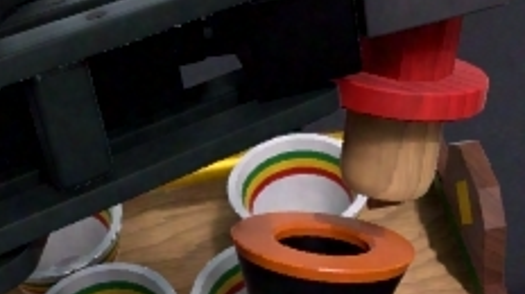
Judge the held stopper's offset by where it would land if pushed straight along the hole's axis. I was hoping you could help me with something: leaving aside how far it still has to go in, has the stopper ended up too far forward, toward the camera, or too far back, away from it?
back
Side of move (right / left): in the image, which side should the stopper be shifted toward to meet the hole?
Left
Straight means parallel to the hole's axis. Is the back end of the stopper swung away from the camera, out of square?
No
